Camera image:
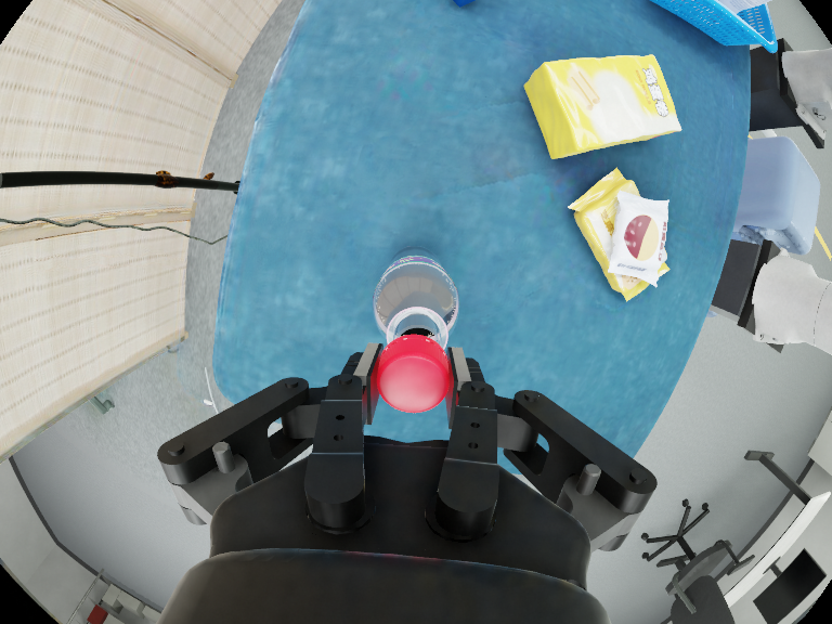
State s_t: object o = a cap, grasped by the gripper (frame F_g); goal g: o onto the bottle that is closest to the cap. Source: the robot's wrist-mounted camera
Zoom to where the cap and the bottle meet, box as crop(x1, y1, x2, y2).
crop(350, 300, 480, 430)
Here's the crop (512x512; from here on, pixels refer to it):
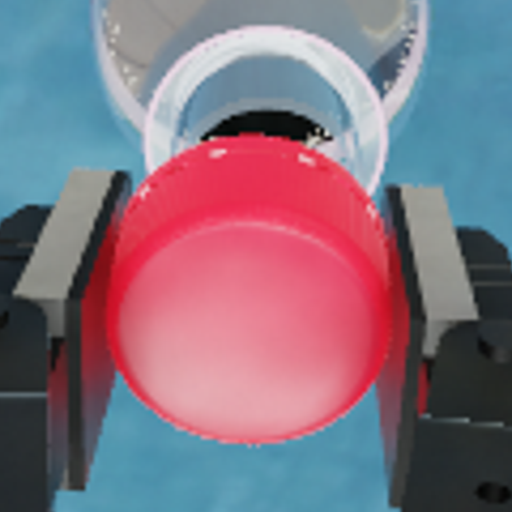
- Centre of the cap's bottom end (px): (251, 257)
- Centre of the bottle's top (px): (267, 191)
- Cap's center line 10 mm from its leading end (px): (249, 303)
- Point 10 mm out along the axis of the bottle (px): (268, 223)
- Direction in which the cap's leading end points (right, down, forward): [0.02, -0.35, 0.94]
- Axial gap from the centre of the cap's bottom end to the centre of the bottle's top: 16.4 mm
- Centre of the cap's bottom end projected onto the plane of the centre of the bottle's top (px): (251, 201)
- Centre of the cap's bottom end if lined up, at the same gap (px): (269, 246)
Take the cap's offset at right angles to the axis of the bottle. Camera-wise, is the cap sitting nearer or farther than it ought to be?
farther
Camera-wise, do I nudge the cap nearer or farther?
nearer
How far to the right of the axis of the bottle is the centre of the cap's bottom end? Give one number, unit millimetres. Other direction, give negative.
-2.0
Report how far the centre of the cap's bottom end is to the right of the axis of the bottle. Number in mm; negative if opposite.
-2.0
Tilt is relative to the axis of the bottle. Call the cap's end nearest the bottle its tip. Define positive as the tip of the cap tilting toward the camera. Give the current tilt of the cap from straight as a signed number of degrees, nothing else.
4
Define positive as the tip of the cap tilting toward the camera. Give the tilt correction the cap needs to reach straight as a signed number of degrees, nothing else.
-4
